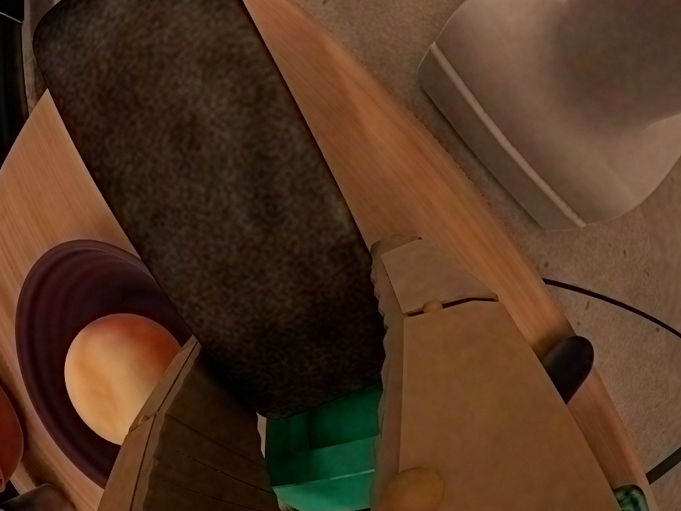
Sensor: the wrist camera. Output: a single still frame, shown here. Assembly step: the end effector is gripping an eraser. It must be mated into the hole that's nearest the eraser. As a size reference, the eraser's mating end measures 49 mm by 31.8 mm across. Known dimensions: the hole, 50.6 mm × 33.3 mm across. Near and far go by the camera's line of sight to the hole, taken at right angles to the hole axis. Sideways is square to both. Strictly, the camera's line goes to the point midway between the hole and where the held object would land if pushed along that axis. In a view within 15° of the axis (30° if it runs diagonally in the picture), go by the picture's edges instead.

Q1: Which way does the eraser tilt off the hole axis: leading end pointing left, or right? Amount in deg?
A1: right, 2.1°
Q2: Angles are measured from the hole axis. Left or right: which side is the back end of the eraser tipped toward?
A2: Left
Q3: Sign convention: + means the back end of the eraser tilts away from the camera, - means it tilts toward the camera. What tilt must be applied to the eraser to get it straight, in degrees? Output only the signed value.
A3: -10.0
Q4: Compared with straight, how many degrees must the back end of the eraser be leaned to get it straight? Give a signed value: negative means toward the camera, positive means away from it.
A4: -10.0°
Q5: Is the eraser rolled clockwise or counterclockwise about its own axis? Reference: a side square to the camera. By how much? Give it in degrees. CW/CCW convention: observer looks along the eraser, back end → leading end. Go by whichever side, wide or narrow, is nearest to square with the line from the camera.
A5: clockwise, 14.7°
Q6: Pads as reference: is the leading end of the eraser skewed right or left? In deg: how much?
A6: left, 4.7°
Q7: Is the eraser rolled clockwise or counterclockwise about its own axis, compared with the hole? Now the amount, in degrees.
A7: counterclockwise, 6.0°
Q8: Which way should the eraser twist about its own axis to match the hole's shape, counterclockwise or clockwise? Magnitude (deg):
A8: clockwise, 6.0°
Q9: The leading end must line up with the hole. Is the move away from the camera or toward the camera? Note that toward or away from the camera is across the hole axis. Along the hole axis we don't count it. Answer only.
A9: toward
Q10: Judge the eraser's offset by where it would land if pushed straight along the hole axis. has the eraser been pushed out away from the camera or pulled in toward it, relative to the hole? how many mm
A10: pushed out away from the camera, 1.5 mm
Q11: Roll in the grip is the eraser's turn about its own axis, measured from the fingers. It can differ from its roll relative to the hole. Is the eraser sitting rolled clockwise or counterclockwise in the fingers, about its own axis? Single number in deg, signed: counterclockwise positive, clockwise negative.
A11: 6.4
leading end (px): (334, 366)
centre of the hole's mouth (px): (354, 399)
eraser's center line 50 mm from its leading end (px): (254, 234)
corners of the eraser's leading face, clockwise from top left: (278, 361), (384, 314), (409, 371), (277, 424)
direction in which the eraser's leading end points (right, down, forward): [0.40, 0.81, 0.43]
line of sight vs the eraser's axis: 51.5°
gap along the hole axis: 19.0 mm
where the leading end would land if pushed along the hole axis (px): (352, 396)
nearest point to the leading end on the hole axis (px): (336, 369)
